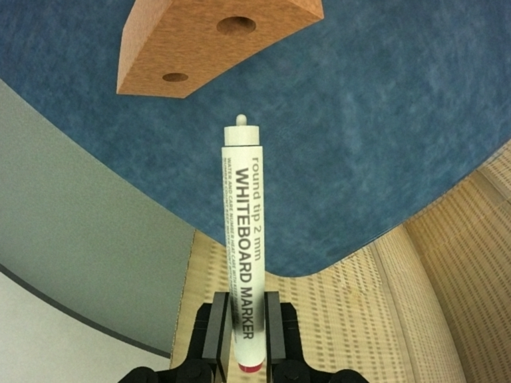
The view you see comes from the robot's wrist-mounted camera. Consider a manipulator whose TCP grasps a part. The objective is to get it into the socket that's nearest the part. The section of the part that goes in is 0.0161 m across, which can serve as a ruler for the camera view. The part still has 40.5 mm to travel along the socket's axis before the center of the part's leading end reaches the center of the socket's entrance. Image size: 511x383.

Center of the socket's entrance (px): [236, 26]
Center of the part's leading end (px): [241, 114]
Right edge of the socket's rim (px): [256, 26]
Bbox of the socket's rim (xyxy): [216, 16, 256, 36]
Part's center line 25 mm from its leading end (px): [242, 176]
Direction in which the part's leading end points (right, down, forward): [-0.02, -0.98, -0.18]
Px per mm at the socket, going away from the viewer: 1.1
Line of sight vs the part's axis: 83 deg
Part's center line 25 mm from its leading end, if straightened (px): [243, 177]
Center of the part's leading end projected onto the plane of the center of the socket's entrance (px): [239, 26]
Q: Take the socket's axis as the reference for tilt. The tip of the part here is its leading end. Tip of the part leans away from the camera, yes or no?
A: No
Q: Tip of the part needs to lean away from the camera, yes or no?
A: Yes
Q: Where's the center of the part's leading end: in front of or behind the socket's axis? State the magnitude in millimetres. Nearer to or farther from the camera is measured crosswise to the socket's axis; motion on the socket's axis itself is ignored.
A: 0.2 mm in front
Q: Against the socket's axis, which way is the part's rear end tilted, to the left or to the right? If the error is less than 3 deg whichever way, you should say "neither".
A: neither
